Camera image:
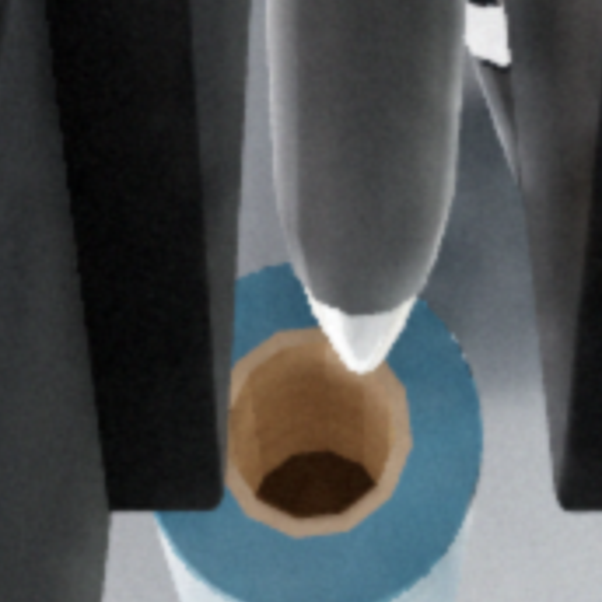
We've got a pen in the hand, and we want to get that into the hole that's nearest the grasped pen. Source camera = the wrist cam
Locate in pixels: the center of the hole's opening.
[311, 428]

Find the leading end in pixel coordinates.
[361, 358]

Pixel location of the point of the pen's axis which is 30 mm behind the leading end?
[364, 99]

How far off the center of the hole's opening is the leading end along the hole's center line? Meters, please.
0.0158 m

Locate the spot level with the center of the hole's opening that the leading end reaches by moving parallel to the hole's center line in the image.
[361, 427]

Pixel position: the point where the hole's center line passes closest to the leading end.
[307, 359]

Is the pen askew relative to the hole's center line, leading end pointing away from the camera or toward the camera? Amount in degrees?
Toward, 10°

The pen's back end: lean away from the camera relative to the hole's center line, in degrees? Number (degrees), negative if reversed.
10

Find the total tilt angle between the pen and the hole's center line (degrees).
10°
